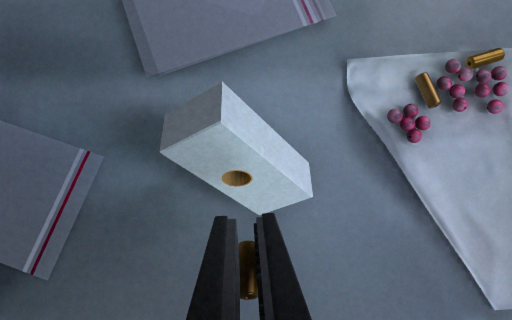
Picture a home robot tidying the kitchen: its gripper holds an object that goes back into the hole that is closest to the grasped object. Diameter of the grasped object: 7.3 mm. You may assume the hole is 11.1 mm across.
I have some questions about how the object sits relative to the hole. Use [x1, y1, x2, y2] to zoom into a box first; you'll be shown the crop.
[130, 100, 350, 320]
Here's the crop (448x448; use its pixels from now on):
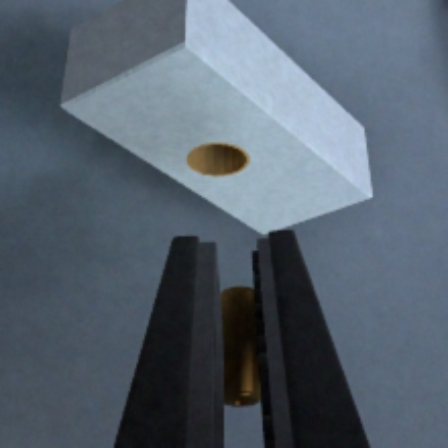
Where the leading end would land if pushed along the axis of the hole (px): (238, 166)
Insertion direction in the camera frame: [-0.03, -0.82, 0.57]
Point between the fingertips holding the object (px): (237, 296)

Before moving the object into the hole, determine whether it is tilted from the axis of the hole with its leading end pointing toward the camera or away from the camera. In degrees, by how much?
Toward, 3 degrees

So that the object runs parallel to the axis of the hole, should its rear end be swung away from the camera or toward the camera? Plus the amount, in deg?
Toward, 3 degrees
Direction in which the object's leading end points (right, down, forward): [-0.02, -0.85, 0.53]
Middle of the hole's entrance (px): (218, 160)
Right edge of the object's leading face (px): (260, 291)
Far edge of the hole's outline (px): (218, 174)
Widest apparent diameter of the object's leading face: 40 px
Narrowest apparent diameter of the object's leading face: 14 px
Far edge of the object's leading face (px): (239, 298)
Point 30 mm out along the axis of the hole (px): (217, 304)
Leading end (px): (239, 291)
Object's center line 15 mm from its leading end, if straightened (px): (240, 374)

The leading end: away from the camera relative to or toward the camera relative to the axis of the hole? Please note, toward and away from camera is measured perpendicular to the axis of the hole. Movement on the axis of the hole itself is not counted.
Away
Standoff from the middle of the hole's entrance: 27 mm
